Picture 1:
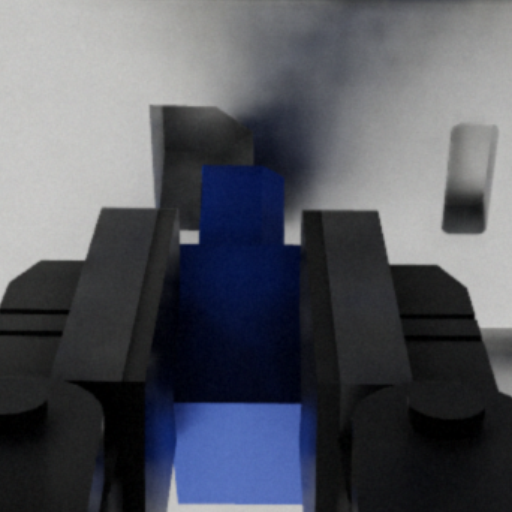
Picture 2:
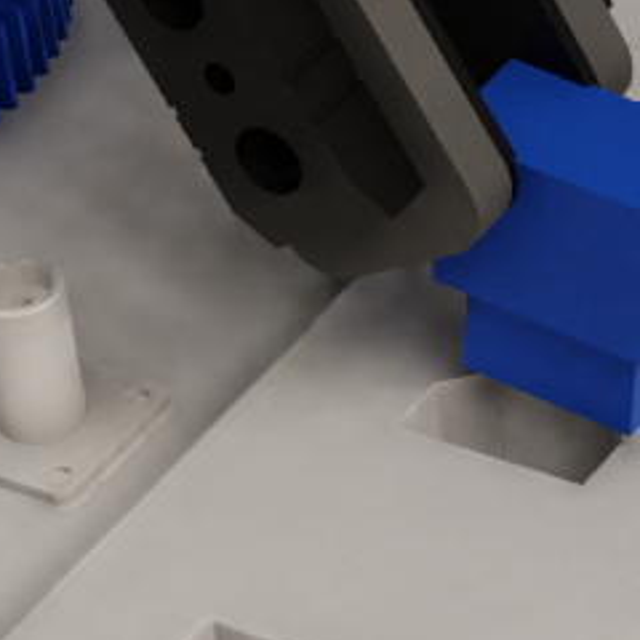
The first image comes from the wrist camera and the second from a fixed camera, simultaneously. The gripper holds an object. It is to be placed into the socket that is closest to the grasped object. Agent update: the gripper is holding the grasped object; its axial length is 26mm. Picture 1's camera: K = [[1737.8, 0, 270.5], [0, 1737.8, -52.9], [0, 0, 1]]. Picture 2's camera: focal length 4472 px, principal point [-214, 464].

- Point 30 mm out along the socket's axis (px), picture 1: [186, 425]

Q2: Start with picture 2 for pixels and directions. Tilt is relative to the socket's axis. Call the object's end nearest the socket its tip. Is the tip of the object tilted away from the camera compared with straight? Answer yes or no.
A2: yes
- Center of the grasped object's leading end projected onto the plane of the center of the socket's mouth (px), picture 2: [571, 401]
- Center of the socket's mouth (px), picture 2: [518, 420]
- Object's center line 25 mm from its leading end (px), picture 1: [239, 443]
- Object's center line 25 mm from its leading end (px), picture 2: [585, 147]
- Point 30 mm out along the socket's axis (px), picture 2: [488, 135]

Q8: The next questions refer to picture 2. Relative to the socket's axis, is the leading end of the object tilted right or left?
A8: Left

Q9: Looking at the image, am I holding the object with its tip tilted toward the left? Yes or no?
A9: Yes
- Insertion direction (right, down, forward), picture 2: [0.18, 0.77, 0.61]
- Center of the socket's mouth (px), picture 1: [203, 171]
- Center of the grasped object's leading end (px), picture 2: [569, 375]
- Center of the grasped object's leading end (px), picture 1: [244, 211]
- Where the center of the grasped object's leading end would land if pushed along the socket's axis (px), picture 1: [245, 190]
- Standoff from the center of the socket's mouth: 3 mm
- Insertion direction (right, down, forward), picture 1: [0.02, -0.65, 0.76]

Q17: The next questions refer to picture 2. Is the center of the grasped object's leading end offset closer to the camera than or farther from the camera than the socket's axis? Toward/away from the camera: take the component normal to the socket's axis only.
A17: Farther

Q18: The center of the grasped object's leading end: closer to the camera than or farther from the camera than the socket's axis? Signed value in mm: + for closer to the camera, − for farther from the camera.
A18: -2

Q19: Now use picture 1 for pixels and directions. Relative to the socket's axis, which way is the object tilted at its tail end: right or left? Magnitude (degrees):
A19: Right, 1 degree

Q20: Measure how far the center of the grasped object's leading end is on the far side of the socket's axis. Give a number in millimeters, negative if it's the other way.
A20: 3

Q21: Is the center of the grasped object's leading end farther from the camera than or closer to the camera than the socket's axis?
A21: Farther

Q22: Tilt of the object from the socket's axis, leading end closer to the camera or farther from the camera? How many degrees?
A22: Closer, 8 degrees
